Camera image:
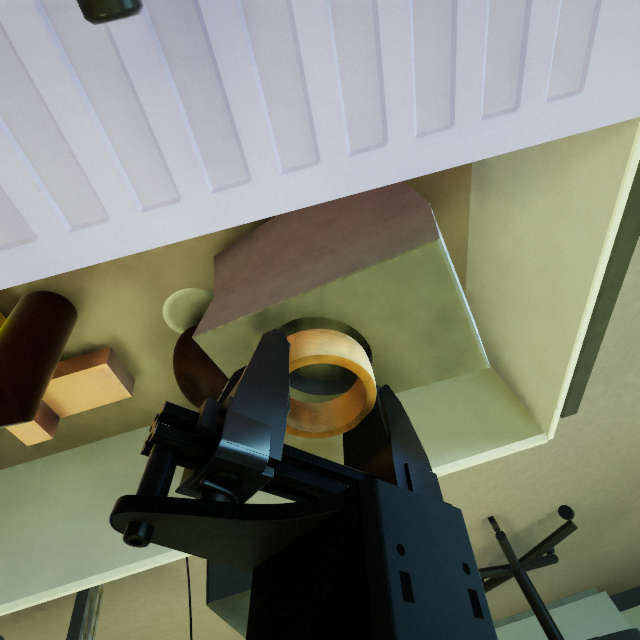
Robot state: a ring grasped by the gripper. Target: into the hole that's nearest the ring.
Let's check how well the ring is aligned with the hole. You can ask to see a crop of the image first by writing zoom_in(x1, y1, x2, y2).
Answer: zoom_in(230, 240, 450, 460)
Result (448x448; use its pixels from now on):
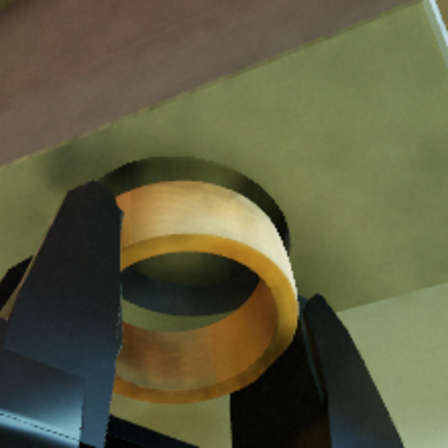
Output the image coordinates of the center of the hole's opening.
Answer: (181, 242)
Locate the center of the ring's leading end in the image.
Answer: (176, 268)
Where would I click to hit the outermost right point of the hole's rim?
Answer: (288, 259)
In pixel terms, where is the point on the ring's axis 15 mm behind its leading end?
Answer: (182, 326)
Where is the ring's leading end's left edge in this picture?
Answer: (67, 263)
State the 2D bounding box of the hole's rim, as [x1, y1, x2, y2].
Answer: [74, 156, 289, 316]
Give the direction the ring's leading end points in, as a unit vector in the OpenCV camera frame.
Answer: [-0.08, -0.55, 0.83]
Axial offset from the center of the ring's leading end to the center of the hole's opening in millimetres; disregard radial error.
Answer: 7 mm
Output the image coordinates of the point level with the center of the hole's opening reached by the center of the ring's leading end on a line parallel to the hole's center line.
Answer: (180, 240)
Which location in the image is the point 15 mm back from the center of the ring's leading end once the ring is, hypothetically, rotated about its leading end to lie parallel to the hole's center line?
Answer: (166, 330)
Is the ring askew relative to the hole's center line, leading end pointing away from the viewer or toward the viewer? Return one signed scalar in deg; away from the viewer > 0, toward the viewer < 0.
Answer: 5
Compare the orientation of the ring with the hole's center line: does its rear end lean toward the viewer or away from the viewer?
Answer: toward
